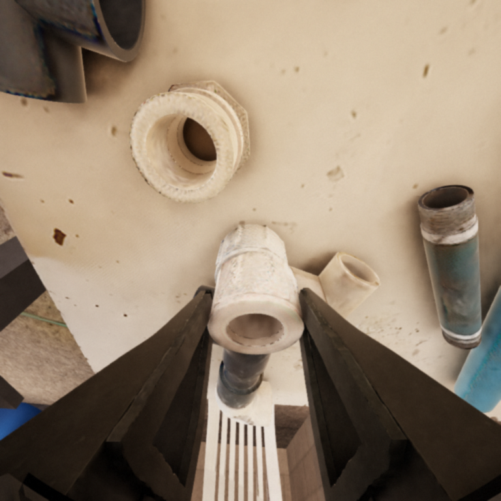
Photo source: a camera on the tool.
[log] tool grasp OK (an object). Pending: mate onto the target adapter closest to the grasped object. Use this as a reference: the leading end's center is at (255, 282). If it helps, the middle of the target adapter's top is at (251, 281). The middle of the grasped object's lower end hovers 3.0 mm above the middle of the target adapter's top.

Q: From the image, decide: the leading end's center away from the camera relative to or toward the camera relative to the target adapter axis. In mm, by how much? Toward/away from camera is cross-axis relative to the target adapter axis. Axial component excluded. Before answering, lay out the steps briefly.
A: Leading end at (255, 282), target adapter at (251, 281)
Gap along the axis ≈ 3.0 mm
Pushed straight on, it lands at (255, 278)
Its miss has a component of 3.3 px toward the camera
Scale that way ≈ 1.48 px/mm
Offset = 3.3 / 1.48 = 2.2 mm
Answer: toward, 2.2 mm
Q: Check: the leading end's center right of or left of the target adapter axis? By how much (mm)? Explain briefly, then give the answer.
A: Leading end at (255, 282), target adapter at (251, 281)
Gap along the axis ≈ 3.0 mm
Pushed straight on, it lands at (255, 278)
Its miss has a component of 4.2 px right
Scale that way ≈ 1.97 px/mm
Offset = 4.2 / 1.97 = 2.1 mm
Answer: right, 2.1 mm
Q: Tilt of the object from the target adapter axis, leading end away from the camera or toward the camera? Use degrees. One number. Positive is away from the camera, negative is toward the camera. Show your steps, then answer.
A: If it were straight, the object would be seen about 43° from end-on
It's seen about 46° from end-on
Its rear end leans 46 - 43 = 3° away from the camera, so its leading end points toward the camera
Answer: -3
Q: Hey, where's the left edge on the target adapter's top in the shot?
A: (214, 280)
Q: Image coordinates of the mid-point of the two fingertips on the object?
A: (255, 300)
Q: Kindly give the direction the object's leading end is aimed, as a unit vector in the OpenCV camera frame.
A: [0.02, -0.61, 0.79]
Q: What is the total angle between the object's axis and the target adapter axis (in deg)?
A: 3 deg
